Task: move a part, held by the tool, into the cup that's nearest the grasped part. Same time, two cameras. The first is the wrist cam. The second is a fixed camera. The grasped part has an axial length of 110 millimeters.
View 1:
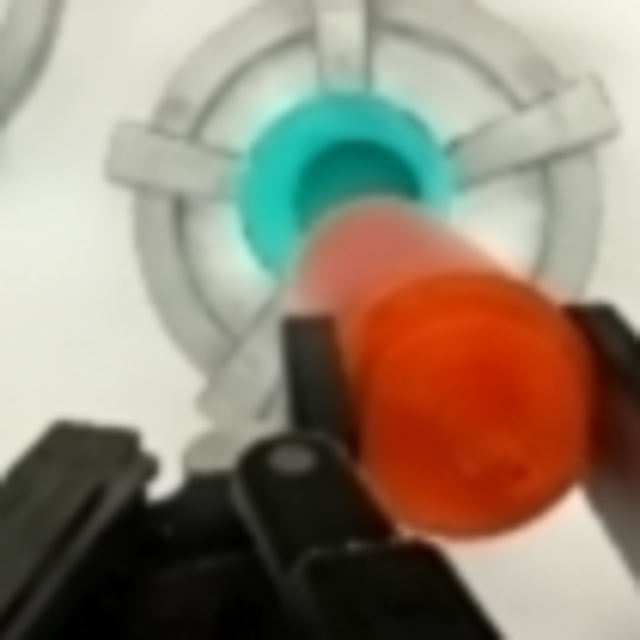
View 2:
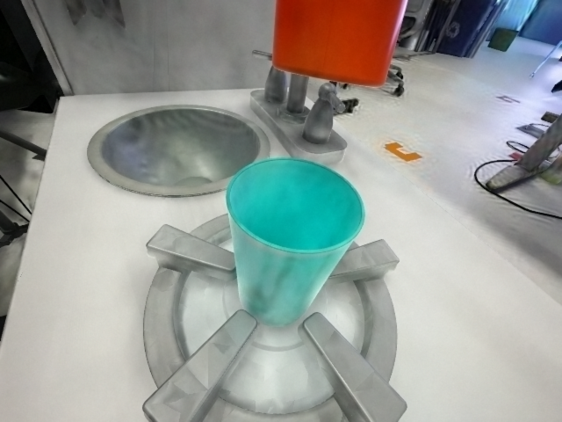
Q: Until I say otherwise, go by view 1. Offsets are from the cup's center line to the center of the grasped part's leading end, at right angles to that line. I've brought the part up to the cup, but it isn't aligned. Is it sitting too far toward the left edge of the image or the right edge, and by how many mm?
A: The right edge, 8.5 mm
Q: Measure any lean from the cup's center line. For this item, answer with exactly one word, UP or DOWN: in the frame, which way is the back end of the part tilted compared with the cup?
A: DOWN
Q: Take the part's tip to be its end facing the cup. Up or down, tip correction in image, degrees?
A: Down 12°
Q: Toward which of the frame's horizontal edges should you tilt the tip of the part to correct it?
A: Toward the bottom edge
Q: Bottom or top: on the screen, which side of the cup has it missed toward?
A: bottom
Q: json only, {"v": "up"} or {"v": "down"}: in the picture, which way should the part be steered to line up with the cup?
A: {"v": "up"}
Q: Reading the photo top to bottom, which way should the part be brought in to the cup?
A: Toward the top
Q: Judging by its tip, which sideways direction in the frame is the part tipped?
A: Left
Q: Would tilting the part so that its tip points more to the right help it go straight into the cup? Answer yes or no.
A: yes
